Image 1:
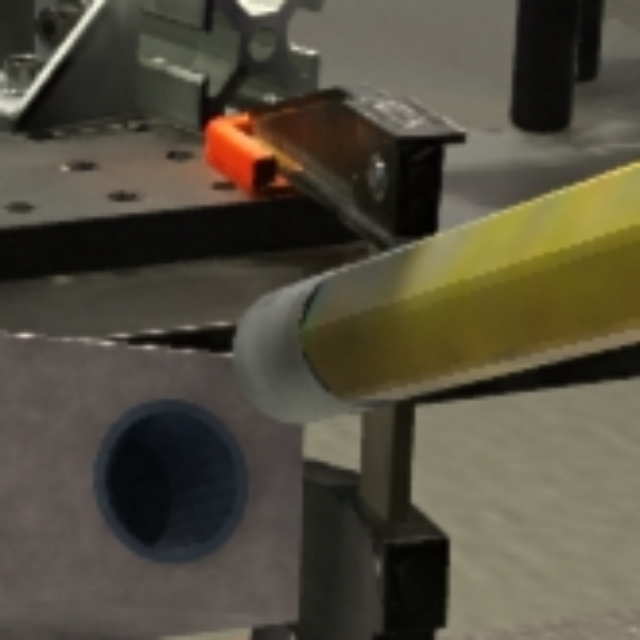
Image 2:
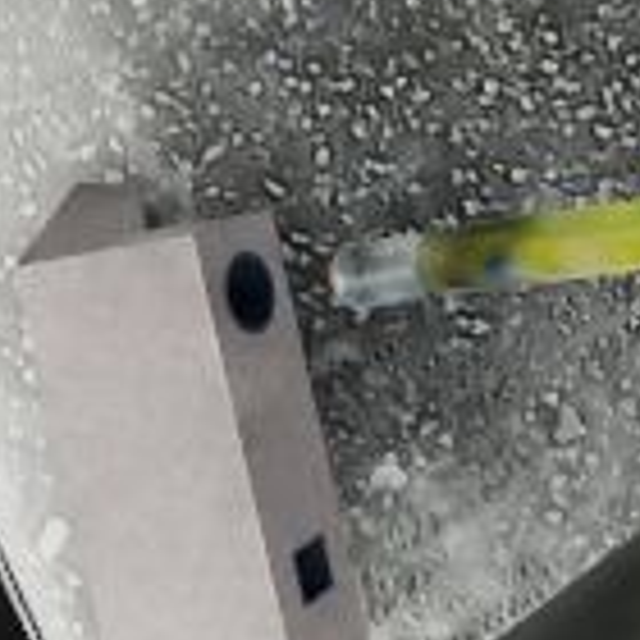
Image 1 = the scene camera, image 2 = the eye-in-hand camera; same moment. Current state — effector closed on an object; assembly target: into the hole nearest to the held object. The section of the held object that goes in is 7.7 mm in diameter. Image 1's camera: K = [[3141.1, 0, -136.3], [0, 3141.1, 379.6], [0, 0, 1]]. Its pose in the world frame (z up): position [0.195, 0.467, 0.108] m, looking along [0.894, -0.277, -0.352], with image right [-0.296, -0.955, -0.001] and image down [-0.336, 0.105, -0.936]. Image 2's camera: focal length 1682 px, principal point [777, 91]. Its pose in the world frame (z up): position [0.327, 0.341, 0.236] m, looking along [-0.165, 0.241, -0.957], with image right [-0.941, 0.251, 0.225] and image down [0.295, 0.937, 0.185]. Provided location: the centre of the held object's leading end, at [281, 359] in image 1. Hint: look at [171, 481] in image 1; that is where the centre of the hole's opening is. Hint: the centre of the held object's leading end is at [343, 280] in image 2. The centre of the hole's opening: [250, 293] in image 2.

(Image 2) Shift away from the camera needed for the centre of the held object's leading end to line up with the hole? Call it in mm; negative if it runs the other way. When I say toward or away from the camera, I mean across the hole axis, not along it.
5.5

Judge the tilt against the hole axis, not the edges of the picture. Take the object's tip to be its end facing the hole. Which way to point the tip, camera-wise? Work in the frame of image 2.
Away from the camera.

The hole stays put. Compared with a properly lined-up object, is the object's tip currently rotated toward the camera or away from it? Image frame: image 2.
The tip is rotated 1.5° toward the camera.

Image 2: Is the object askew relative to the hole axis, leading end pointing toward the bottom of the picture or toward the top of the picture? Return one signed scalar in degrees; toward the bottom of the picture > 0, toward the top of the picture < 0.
-1.4

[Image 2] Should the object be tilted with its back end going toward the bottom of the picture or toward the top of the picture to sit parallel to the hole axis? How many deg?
up, 1.4°

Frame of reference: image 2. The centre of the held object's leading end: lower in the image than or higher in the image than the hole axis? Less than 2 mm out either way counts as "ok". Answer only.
ok
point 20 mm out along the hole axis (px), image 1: [300, 447]
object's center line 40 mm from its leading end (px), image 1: [608, 261]
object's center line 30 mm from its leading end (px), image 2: [587, 246]
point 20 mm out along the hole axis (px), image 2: [397, 268]
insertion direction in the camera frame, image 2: [-0.94, 0.18, 0.29]
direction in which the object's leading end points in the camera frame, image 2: [-0.95, 0.15, 0.26]
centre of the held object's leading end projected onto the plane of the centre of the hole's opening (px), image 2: [222, 300]
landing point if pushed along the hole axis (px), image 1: [180, 393]

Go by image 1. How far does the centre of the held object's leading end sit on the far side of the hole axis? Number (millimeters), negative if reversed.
2.2

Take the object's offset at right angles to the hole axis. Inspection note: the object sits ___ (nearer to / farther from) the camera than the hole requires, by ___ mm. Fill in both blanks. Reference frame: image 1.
Farther from, 2.2 mm
